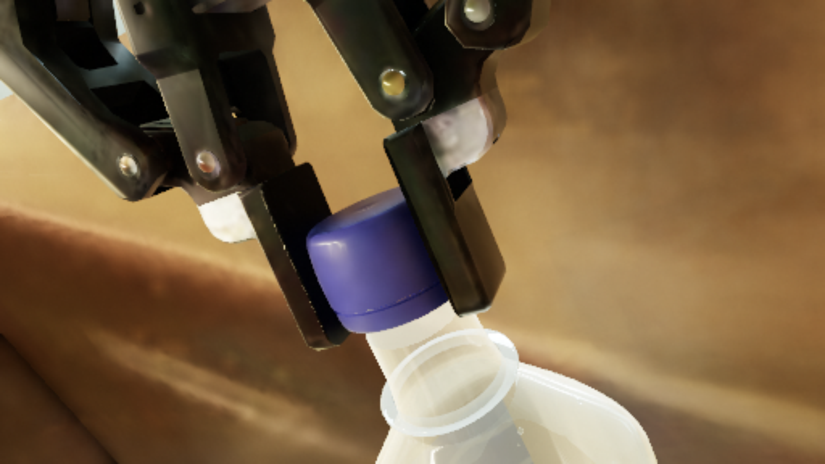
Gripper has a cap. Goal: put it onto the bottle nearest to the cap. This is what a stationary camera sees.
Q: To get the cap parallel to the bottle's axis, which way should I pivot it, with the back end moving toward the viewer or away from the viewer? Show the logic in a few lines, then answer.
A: Bottom at x=406, y=299
20 mm back along its center line: x=369, y=215
If it were straight, that would be at x=365, y=221
The difference has a component of 4.9 px away from the viewer
At about 1.59 px/mm, that's 4.9 / 1.59 = 3.1 mm
Its back end leans asin(3.1 / 20) = 9° that way, so its bottom points toward the viewer
So: toward
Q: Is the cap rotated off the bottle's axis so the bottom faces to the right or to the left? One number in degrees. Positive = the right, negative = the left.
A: -4
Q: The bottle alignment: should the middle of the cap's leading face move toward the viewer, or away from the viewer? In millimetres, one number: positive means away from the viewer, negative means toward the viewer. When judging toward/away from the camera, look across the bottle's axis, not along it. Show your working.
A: Bottom at x=406, y=299, bottle at x=414, y=313
Gap along the axis ≈ 2.9 mm
Pushed straight on, it lands at x=411, y=310
Its miss has a component of 3.9 px away from the viewer
Scale that way ≈ 2.21 px/mm
Offset = 3.9 / 2.21 = 1.8 mm
So: -1.8
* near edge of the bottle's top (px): x=427, y=338
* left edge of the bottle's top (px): x=366, y=338
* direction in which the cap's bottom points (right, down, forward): [0.38, 0.90, 0.22]
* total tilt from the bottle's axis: 10°
